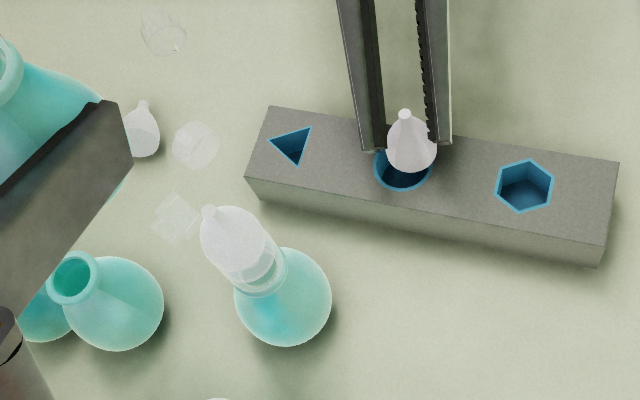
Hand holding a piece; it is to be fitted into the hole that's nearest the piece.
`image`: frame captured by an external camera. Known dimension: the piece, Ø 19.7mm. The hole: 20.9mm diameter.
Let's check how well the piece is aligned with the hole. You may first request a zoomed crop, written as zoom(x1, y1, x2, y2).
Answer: zoom(340, 60, 490, 210)
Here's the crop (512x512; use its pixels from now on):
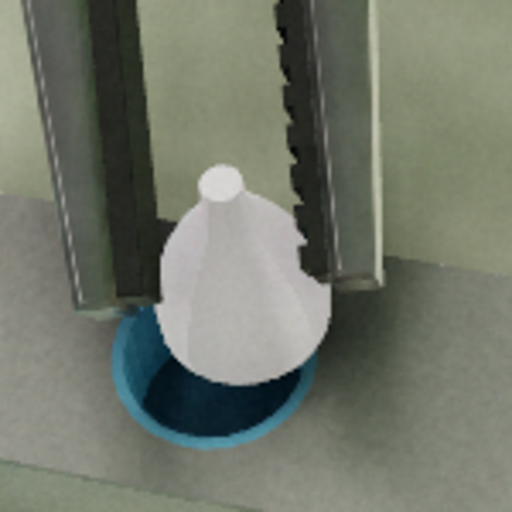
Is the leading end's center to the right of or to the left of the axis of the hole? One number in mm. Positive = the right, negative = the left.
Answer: 4.6
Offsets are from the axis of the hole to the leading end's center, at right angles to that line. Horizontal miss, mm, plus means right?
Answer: 4.6 mm
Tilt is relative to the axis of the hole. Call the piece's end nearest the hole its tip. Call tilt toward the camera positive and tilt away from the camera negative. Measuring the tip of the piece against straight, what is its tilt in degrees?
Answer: +4°
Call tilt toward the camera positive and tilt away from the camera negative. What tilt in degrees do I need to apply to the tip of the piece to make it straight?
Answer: -4°
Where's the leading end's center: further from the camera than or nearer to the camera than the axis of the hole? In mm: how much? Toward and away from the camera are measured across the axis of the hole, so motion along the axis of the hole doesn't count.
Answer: 3.1 mm further
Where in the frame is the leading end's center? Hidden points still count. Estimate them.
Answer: (245, 311)
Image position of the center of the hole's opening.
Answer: (213, 354)
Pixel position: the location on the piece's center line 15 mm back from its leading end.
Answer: (231, 240)
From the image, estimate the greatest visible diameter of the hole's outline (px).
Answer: 184
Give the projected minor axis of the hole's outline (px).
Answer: 161
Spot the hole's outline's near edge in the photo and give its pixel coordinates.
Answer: (231, 435)
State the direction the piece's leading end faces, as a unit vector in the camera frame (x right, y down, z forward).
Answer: [0.21, 0.46, 0.86]
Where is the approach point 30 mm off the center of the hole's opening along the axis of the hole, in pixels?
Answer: (183, 227)
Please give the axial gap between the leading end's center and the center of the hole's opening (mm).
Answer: 2.8
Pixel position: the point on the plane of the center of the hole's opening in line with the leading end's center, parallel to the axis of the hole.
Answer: (247, 322)
